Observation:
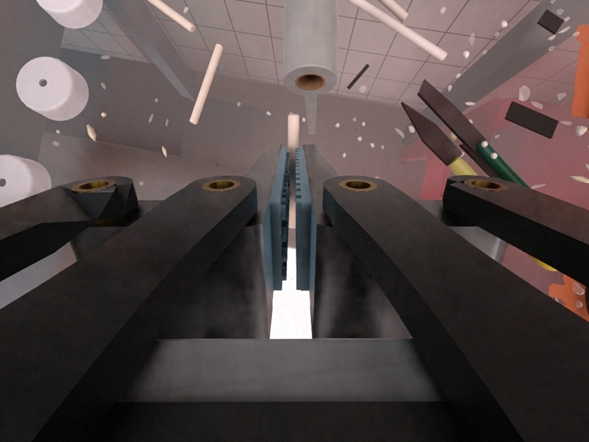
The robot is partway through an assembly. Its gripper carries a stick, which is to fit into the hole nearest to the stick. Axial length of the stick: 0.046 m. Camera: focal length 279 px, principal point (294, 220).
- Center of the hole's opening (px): (310, 82)
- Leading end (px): (293, 114)
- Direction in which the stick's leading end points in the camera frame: [0.01, -0.92, -0.40]
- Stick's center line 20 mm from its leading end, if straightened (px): (293, 167)
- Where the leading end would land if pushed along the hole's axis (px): (293, 85)
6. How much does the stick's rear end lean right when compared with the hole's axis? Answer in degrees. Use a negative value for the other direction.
-0.9
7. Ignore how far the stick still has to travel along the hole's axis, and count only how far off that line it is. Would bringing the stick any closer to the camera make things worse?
No
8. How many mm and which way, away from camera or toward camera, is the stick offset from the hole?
1.9 mm away from the camera.
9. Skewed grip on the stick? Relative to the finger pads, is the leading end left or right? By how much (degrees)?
0.8 degrees right
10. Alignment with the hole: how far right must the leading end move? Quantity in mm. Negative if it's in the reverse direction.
+6.1
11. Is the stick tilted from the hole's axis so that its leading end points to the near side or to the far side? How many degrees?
26.6 degrees to the near side
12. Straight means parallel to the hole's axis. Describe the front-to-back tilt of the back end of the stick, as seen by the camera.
Leaning away from the camera
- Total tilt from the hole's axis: 26.6 degrees
